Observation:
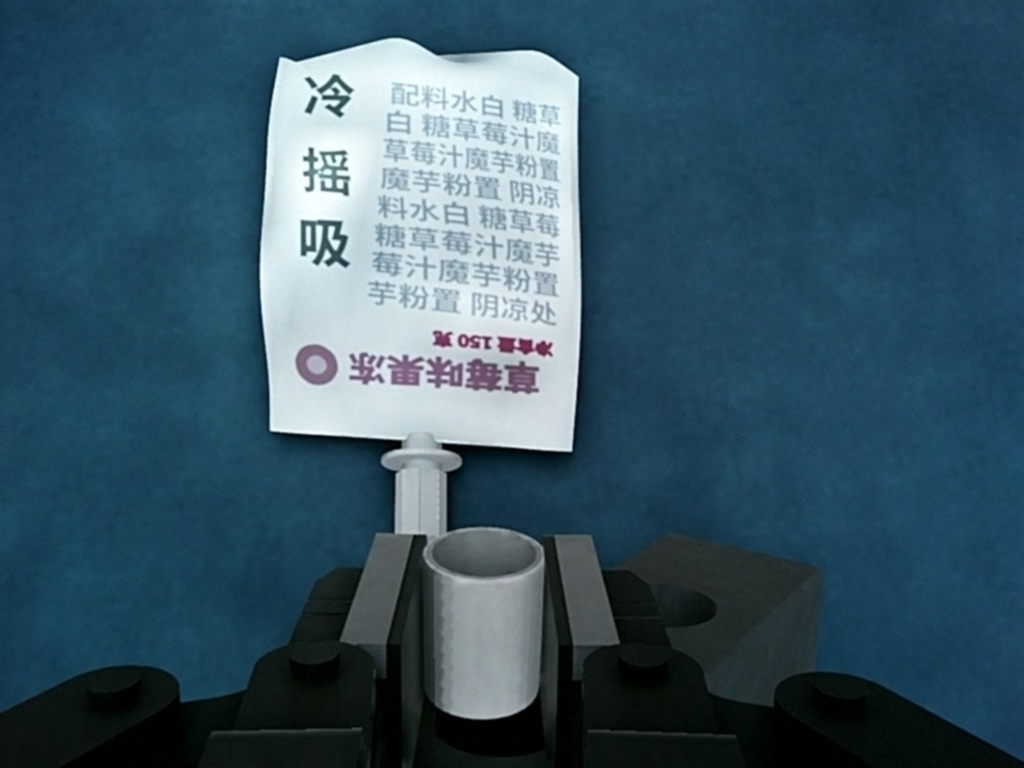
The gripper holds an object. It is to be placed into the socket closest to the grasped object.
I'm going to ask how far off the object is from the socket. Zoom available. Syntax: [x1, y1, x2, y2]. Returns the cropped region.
[290, 458, 600, 768]
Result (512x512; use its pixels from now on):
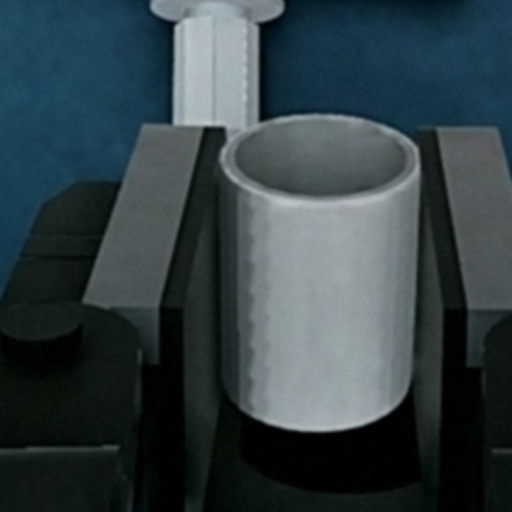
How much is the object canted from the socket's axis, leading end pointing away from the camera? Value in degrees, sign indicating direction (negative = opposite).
+5
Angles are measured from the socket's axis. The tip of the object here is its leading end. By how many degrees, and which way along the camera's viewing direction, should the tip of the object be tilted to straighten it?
5° toward the camera
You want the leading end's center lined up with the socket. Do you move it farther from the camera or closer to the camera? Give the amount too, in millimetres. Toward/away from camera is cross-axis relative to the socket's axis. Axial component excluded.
farther, 8.4 mm
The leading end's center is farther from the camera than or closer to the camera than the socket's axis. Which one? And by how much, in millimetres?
closer, 8.4 mm
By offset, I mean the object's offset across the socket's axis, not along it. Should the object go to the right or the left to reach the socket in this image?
The right
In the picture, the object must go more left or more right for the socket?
More right
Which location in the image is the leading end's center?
[316, 379]
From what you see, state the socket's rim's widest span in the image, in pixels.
222 px
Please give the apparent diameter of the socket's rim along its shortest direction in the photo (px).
112 px
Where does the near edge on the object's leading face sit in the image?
[314, 434]
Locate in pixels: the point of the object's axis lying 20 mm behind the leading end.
[321, 160]
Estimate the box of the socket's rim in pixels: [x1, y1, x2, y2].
[233, 381, 456, 494]
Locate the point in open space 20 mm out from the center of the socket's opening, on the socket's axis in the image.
[350, 222]
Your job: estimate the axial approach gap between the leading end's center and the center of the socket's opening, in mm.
9.6 mm
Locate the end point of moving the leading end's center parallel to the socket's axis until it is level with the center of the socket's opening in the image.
[314, 484]
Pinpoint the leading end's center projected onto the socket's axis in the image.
[348, 334]
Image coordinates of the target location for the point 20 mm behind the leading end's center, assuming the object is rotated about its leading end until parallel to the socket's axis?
[321, 151]
